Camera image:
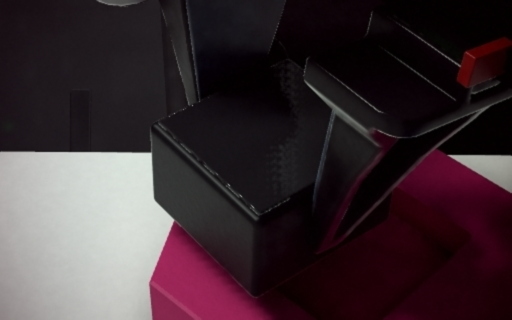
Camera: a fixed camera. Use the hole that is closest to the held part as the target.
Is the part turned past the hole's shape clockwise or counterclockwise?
clockwise

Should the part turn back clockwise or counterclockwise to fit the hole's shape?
counterclockwise

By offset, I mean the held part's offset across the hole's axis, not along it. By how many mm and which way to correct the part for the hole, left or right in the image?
22 mm right

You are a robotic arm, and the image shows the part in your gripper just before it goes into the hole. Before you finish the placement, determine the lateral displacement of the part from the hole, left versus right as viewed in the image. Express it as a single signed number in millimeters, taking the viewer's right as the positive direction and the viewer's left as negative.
-22 mm

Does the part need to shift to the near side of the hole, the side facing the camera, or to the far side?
near

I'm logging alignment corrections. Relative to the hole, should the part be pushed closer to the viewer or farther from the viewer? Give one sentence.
It should be pushed closer to the viewer.

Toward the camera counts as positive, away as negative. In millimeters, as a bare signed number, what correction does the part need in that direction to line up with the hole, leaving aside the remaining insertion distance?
2
